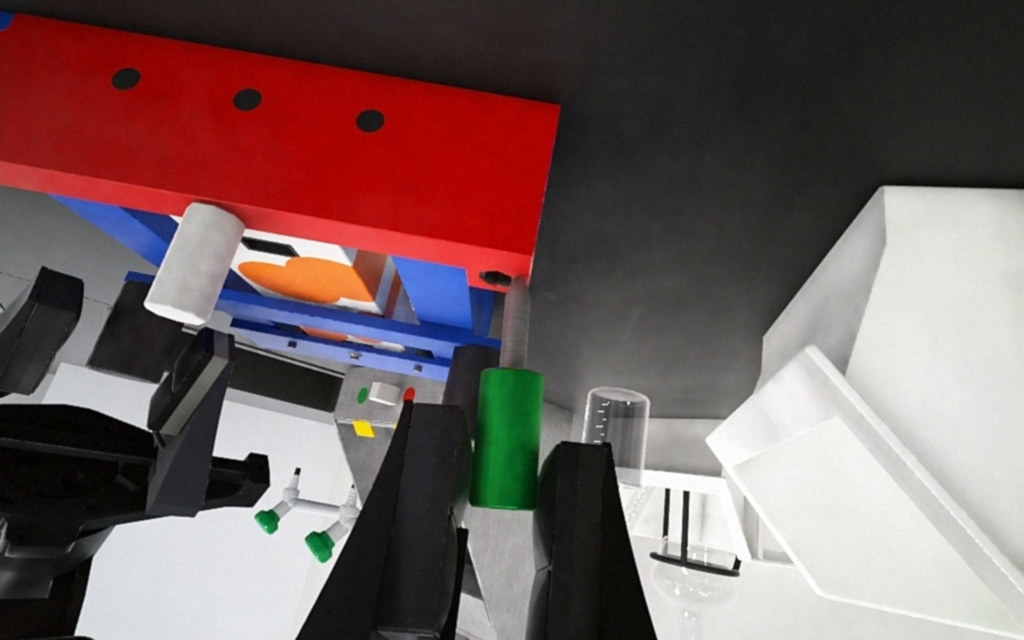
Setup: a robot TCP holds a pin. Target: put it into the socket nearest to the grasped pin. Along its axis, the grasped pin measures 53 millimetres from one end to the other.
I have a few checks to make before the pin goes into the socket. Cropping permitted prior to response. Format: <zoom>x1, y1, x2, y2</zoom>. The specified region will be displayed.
<zoom>410, 240, 590, 420</zoom>
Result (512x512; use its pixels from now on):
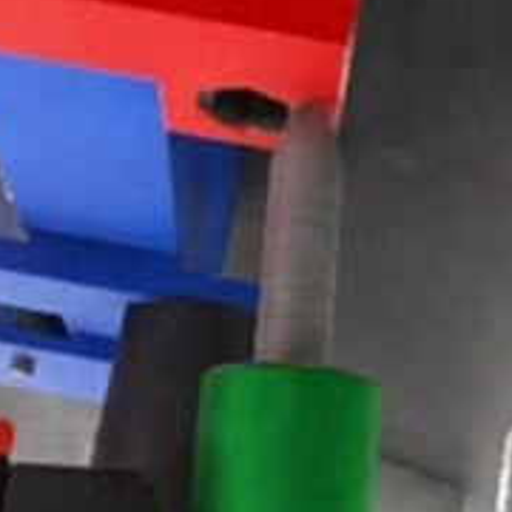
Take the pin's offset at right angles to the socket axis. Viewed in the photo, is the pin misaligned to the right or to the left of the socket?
Right
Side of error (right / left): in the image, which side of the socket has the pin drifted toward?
Right
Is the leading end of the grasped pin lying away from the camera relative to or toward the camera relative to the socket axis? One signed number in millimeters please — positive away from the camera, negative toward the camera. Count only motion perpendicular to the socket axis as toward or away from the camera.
-5.2
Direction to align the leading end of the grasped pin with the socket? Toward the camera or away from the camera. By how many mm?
away, 5.2 mm
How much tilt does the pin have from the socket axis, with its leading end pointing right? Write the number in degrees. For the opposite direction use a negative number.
-6
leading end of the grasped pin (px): x=311, y=107
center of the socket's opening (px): x=247, y=112
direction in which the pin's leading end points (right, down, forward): [0.08, -0.94, 0.32]
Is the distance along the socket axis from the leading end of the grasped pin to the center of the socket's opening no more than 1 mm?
yes
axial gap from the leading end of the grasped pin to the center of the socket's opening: 0.6 mm
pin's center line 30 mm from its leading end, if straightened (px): x=245, y=449
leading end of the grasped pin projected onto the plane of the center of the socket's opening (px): x=312, y=101
